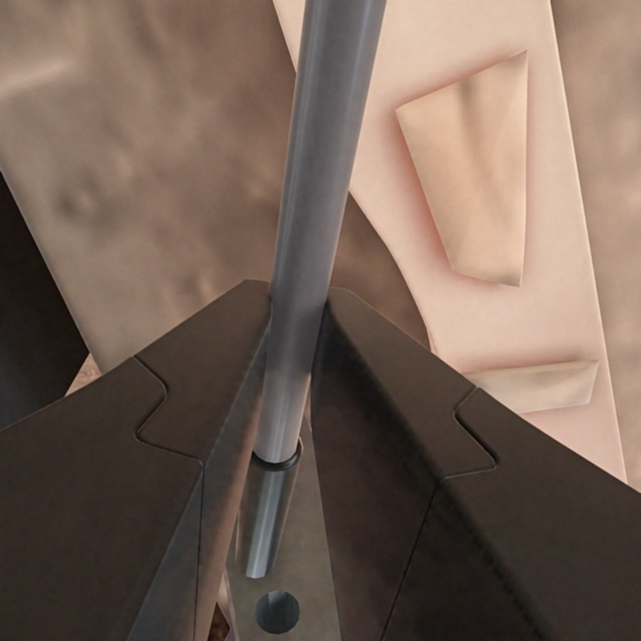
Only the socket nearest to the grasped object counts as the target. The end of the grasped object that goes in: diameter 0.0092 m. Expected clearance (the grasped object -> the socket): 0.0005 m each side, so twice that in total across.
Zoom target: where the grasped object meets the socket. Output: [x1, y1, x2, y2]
[130, 411, 360, 641]
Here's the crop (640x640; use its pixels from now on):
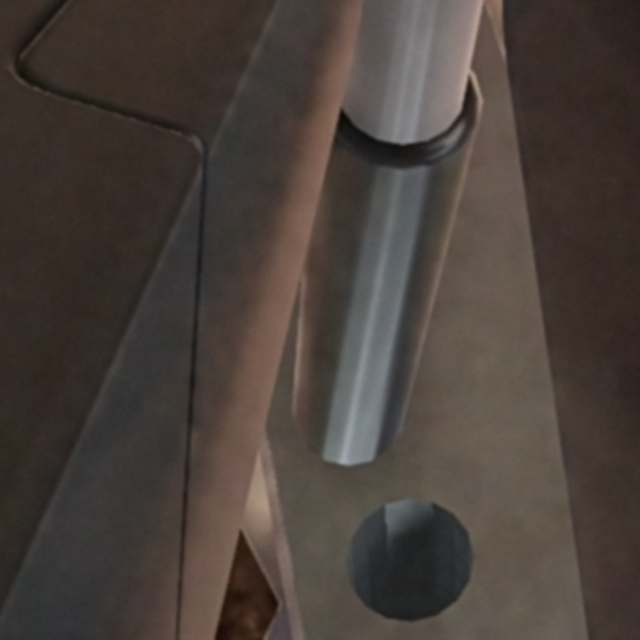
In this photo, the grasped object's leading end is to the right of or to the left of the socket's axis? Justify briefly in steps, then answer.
Leading end at (347, 419), socket at (410, 559)
Gap along the axis ≈ 20.1 mm
Pushed straight in, it lands at (357, 551)
Its miss has a component of 51.9 px to the left
Scale that way ≈ 12.33 px/mm
Offset = 51.9 / 12.33 = 4.2 mm
So: Left
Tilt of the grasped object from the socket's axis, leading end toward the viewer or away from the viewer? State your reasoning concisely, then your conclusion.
Leading end at (347, 419)
30 mm back along its center line: (381, 209)
If it were straight, that would be at (327, 173)
The difference has a component of 37.2 px toward the viewer
At about 12.67 px/mm, that's 37.2 / 12.67 = 2.9 mm
Its back end leans asin(2.9 / 30) = 6° that way, so its leading end points away from the viewer
So: Away
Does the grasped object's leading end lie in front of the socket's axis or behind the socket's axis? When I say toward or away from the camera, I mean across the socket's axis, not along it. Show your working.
Leading end at (347, 419), socket at (410, 559)
Gap along the axis ≈ 20.1 mm
Pushed straight in, it lands at (357, 551)
Its miss has a component of 12.7 px away from the viewer
Scale that way ≈ 11.75 px/mm
Offset = 12.7 / 11.75 = 1.1 mm
So: Behind
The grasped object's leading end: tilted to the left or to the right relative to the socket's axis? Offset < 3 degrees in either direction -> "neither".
Left
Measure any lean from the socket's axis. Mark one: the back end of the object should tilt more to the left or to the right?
left
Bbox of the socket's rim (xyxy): [346, 498, 474, 622]
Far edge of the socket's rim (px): (406, 499)
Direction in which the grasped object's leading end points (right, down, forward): [-0.14, 0.69, 0.71]
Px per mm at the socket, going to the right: 12.3
